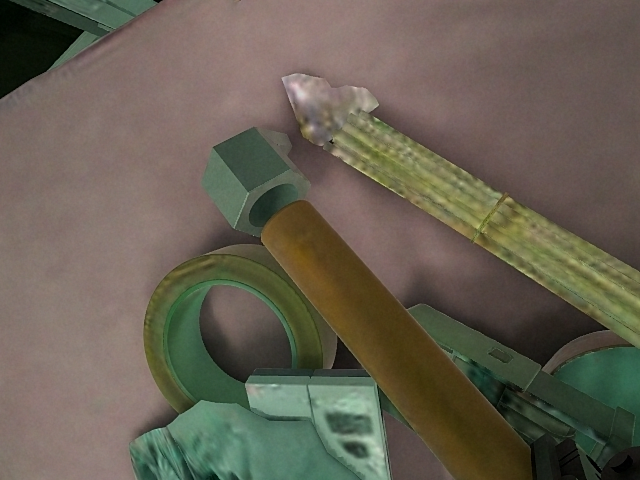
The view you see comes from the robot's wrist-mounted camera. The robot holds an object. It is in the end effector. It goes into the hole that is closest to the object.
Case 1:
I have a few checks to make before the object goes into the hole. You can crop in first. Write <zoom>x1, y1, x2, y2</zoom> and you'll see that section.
<zoom>130, 140, 470, 480</zoom>
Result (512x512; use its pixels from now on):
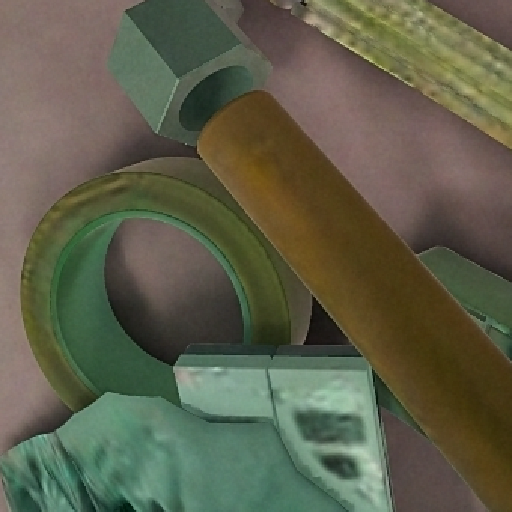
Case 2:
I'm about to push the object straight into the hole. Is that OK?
Not yet. Tilt the object's back end 5 degrees to the near side, pivoting on its leading end. Move the object 12 mm to the far side. Then push it straight in.
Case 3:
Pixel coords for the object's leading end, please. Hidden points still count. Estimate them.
[232, 121]
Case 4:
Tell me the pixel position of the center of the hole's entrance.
[217, 99]
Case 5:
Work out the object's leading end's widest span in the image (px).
93 px
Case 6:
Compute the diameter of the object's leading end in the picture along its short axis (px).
37 px
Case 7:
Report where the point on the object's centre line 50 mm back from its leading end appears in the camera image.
[347, 255]
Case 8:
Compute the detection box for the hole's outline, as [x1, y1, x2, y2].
[178, 65, 253, 131]
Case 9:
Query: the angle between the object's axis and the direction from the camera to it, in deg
66 degrees
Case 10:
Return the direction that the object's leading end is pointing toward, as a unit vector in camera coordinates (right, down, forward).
[-0.62, -0.71, 0.32]
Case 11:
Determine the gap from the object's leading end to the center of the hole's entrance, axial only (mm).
16 mm
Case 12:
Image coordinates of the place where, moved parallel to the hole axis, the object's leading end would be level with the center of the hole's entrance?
[202, 84]
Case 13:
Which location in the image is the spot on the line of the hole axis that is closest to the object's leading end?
[245, 135]
